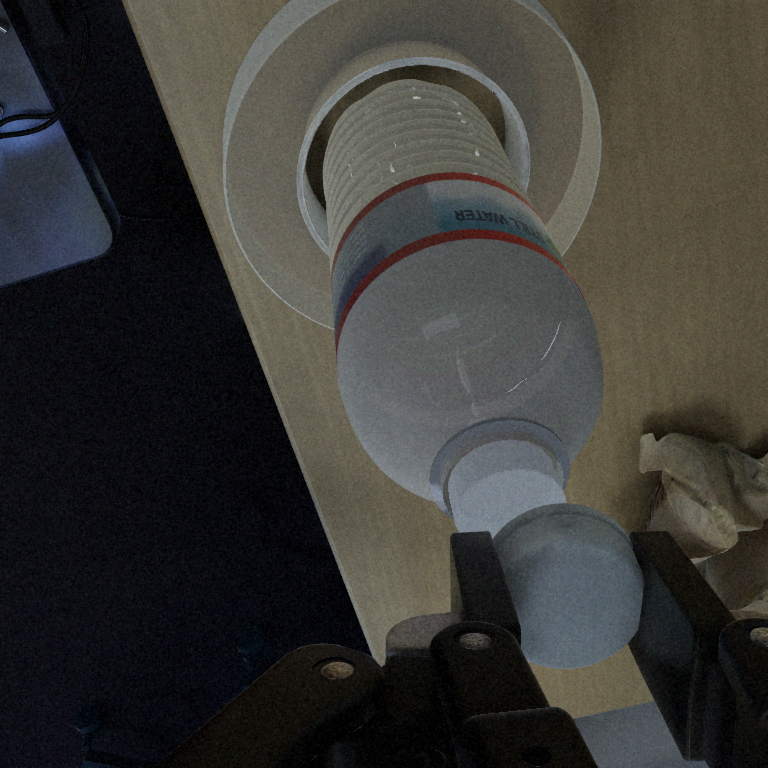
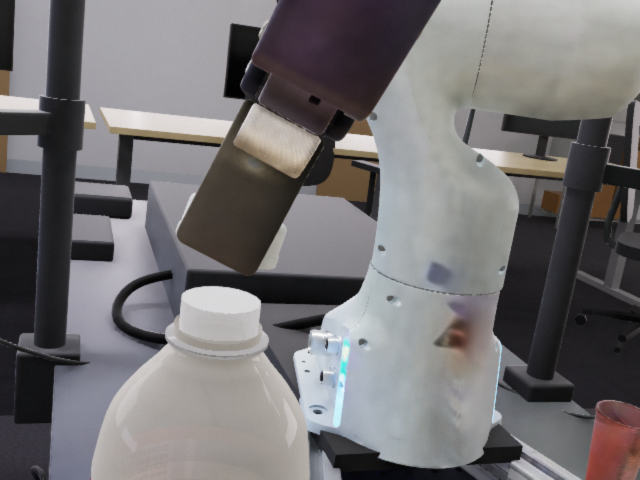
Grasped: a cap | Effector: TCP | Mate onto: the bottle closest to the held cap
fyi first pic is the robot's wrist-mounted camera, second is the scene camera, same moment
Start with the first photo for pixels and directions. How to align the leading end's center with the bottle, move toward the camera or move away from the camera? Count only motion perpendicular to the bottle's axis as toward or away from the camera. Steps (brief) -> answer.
The first photo: leading end at (558, 570), bottle at (510, 513)
The second photo: leading end at (225, 249), bottle at (221, 298)
Let g be the gap along the axis, d the offset away from the first photo's camera, and s the offset to the right in the first photo
s ≈ 5.4 mm
In the first photo it looks 12.3 mm out along the axis: 0.7 g + 0.72 d - 0.02 s = 12.3
In the second photo it looks 13.2 mm out along the axis: 0.95 g - 0.08 d - 0.31 s = 13.2
Solving: g = 15.8 mm, d = 1.9 mm
Answer: Toward
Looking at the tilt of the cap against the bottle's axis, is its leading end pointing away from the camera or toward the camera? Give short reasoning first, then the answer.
If it were straight, the cap would be seen about 48° from end-on
It's seen about 34° from end-on
Its tail end leans 48 - 34 = 14° toward the camera, so its leading end points away from the camera
Answer: Away
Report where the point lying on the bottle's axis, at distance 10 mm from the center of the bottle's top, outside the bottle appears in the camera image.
(521, 549)
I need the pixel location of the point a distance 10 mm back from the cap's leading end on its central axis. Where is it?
(568, 602)
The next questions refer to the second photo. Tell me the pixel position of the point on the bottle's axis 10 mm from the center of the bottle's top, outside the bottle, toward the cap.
(225, 264)
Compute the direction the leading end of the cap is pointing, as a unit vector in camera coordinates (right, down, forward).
[-0.36, 0.93, 0.12]
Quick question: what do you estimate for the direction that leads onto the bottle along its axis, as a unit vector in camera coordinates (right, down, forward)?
[-0.14, 0.96, 0.23]
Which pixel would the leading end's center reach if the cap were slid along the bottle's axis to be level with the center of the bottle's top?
(219, 305)
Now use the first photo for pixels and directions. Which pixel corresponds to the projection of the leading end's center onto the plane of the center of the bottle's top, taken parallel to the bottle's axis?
(539, 511)
